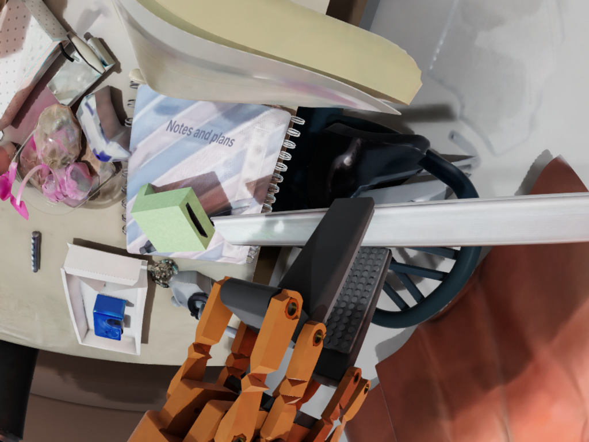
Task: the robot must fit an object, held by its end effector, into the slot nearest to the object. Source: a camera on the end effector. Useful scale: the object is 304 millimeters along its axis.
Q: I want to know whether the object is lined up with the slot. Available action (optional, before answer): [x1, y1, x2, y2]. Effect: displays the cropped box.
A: [150, 100, 350, 300]
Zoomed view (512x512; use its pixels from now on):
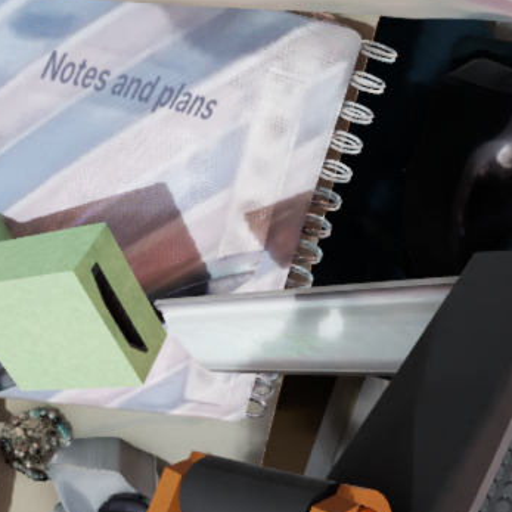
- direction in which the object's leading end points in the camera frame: [-0.80, 0.04, 0.59]
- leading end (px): (183, 339)
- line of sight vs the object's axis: 39°
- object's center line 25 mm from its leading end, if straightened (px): (256, 334)
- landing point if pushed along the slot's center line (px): (108, 345)
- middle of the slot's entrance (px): (119, 314)

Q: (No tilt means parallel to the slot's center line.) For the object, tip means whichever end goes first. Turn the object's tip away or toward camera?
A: toward

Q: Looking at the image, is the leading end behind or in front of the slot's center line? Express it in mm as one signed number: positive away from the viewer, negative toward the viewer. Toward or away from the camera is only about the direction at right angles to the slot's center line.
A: -7.2
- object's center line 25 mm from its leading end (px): (238, 338)

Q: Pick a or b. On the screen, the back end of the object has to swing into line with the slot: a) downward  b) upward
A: b

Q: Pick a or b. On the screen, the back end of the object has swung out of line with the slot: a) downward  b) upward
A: a
